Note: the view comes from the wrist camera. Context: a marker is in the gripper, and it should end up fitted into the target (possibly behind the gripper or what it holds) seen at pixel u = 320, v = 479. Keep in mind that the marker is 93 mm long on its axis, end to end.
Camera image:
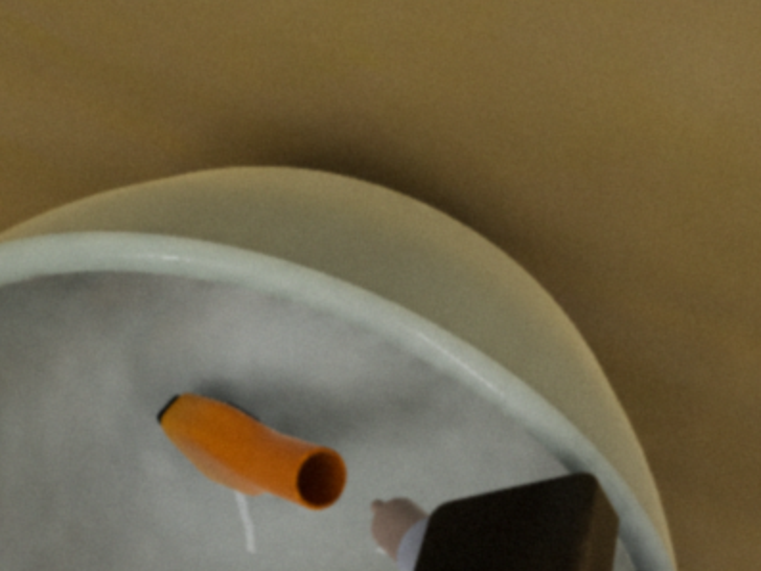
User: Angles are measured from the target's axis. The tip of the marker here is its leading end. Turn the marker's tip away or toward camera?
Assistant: toward

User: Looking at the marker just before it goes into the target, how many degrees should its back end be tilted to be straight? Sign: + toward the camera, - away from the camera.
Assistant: -5°

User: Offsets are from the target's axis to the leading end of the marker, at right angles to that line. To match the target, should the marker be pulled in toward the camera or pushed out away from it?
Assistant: Pushed out

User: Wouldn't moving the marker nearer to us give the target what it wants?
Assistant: No

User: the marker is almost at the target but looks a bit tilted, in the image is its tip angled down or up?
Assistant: its tip is angled up.

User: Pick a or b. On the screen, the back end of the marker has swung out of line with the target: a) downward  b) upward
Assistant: a

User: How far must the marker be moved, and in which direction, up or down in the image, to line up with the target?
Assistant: 0.9 mm up
